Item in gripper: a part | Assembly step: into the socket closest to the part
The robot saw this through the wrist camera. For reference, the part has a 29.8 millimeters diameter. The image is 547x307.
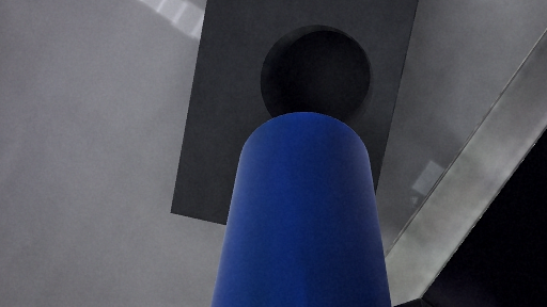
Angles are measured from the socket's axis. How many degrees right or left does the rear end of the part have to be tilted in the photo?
4° left.

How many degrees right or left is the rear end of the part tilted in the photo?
4° right.

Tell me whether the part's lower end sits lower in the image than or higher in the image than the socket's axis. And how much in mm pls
18 mm lower

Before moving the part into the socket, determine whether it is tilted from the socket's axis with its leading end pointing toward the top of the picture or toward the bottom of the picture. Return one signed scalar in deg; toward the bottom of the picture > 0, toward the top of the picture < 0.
-24

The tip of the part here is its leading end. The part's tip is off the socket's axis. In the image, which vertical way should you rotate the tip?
Down

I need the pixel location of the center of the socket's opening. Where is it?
[316, 82]

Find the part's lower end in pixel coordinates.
[304, 167]

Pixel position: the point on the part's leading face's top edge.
[303, 110]

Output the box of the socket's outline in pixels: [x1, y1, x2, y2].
[260, 25, 373, 139]

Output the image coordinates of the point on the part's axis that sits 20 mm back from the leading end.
[303, 227]

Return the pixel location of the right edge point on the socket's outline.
[374, 83]

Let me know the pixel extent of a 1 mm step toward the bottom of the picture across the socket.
3.7

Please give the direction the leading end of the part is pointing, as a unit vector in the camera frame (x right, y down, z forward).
[0.00, -0.50, 0.86]

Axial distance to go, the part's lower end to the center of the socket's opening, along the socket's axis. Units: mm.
Can't tell exactly when looking along the axis: about 11 to 26 mm. A look from the side would settle it.

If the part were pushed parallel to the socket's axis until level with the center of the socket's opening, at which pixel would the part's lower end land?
[312, 148]

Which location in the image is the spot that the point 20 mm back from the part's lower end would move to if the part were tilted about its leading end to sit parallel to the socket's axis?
[294, 189]
